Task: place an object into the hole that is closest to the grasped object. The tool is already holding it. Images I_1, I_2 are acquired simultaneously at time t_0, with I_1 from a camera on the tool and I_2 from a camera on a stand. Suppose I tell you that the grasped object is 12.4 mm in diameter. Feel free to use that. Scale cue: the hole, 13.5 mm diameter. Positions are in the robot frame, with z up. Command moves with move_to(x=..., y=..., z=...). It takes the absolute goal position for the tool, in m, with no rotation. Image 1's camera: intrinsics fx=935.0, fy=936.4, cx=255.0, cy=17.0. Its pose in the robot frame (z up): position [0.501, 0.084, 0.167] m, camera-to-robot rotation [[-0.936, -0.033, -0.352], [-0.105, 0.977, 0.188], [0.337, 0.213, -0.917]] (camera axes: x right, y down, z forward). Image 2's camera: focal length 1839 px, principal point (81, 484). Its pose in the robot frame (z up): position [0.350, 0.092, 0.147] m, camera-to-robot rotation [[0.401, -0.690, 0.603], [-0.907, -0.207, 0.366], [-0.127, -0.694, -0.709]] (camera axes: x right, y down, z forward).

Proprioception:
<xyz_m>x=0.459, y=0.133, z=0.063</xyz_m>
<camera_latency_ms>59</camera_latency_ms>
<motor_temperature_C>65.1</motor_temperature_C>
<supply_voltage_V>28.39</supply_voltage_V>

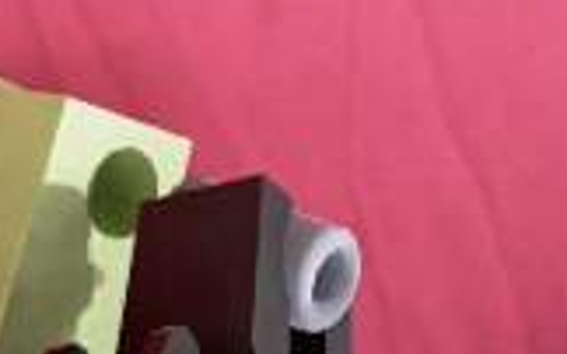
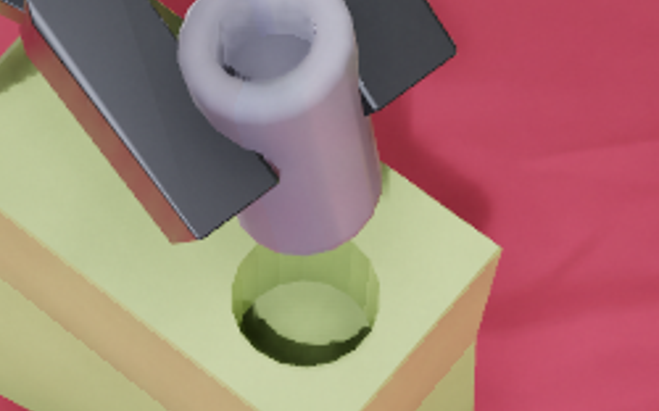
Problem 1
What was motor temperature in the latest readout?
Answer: 65.1 C
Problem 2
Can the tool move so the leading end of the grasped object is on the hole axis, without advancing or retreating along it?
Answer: move_to(x=0.457, y=0.132, z=0.062)
